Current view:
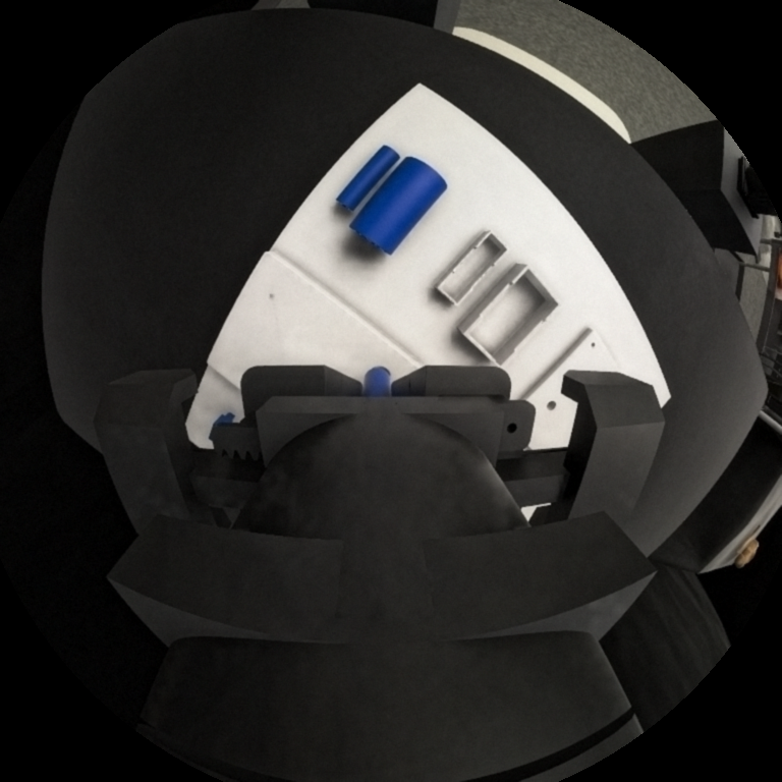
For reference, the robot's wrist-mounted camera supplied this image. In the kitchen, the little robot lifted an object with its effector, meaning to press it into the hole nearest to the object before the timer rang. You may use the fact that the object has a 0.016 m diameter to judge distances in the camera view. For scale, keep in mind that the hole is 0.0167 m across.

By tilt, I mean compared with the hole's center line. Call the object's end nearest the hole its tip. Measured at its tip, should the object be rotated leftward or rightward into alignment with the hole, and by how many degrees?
Rightward, 3°

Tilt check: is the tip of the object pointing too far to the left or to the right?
left

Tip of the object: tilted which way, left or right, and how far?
3° to the left

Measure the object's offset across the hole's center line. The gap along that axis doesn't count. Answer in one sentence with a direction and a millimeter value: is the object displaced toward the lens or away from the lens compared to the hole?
It is displaced 11.0 mm toward the lens.
